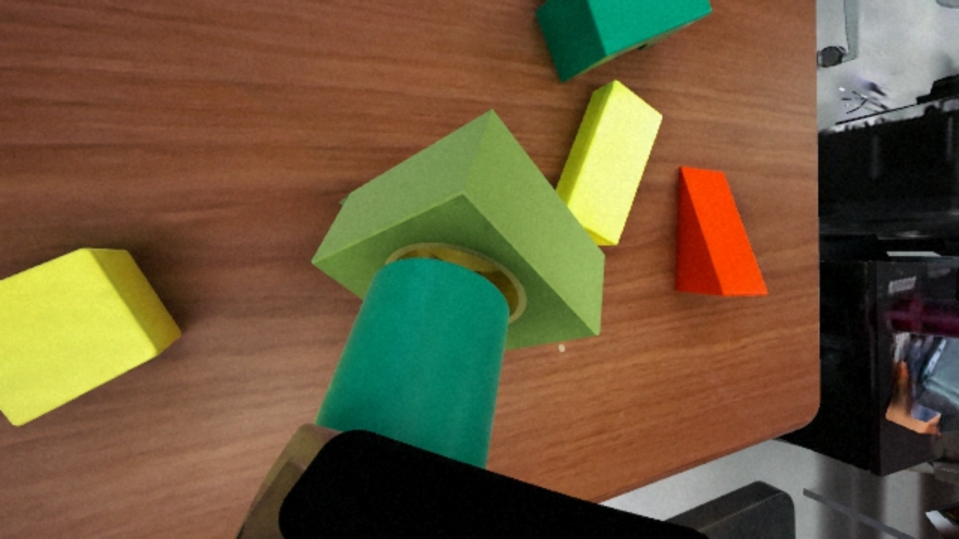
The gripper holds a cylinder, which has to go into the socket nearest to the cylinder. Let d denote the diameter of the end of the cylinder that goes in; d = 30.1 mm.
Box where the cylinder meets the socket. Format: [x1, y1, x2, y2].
[240, 160, 610, 530]
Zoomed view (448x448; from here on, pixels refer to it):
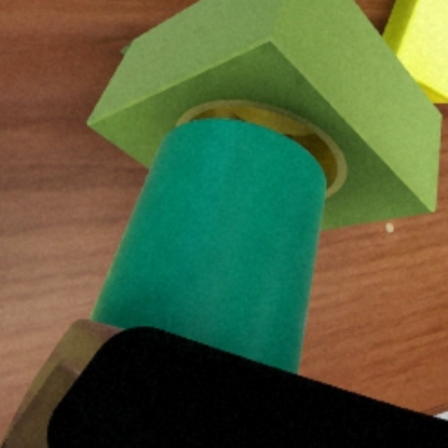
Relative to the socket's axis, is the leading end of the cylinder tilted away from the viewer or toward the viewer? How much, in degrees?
1° away
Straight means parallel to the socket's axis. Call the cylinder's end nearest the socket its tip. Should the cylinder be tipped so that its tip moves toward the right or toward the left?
Its tip should move toward the right.
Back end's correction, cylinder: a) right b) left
b
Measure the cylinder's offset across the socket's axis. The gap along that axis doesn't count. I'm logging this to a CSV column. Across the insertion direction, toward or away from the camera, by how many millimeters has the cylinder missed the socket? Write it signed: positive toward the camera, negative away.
7.0
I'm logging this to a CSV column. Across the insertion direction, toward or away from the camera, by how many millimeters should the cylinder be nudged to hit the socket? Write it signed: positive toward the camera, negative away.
-7.0
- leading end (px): (242, 170)
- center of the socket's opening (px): (259, 158)
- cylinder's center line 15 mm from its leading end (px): (220, 248)
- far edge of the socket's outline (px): (247, 194)
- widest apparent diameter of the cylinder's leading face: 172 px
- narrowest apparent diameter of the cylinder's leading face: 91 px
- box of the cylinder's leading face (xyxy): [160, 115, 327, 214]
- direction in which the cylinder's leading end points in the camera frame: [0.18, -0.78, 0.60]
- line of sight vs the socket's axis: 58°
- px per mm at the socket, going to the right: 5.1
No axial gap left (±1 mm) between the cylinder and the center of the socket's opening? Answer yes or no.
no
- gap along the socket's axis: 7.8 mm
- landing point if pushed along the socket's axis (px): (254, 135)
